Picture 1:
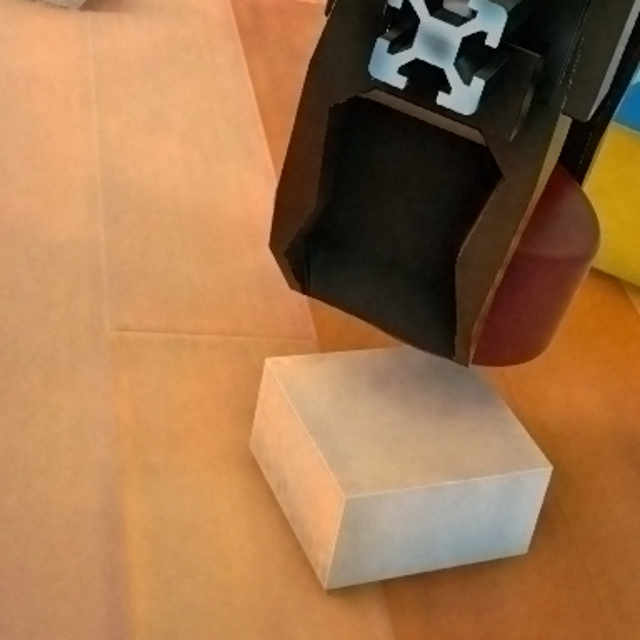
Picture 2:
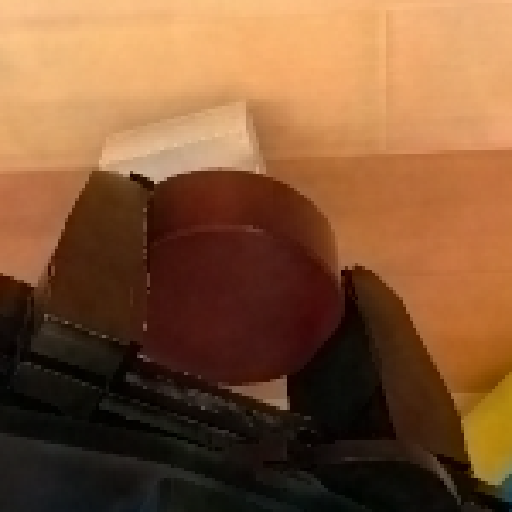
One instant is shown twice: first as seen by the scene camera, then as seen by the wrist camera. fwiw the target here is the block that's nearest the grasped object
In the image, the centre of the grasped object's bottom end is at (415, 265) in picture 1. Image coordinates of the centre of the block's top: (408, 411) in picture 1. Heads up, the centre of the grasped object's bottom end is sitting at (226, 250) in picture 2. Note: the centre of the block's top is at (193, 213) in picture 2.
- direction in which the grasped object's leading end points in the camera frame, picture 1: [-0.52, 0.77, 0.37]
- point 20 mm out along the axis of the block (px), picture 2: (189, 263)
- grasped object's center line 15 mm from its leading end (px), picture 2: (221, 311)
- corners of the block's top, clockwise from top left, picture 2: (97, 164), (247, 127), (285, 259), (142, 293)
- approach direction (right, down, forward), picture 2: [0.03, -0.44, 0.90]
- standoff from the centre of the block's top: 18.4 mm
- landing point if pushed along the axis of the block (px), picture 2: (227, 205)
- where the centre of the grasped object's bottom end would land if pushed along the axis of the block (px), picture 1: (388, 381)
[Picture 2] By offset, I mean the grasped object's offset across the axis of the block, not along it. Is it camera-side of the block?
Yes.
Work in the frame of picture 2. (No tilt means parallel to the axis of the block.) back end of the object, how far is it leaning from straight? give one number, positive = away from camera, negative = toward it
+16°
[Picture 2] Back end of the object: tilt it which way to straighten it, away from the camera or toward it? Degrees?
Toward the camera, 16°
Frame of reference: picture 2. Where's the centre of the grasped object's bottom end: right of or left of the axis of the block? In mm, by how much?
right, 6.5 mm
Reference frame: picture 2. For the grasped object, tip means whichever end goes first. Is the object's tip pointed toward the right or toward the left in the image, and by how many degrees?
Toward the right, 2°
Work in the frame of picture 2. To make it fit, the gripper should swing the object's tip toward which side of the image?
Left
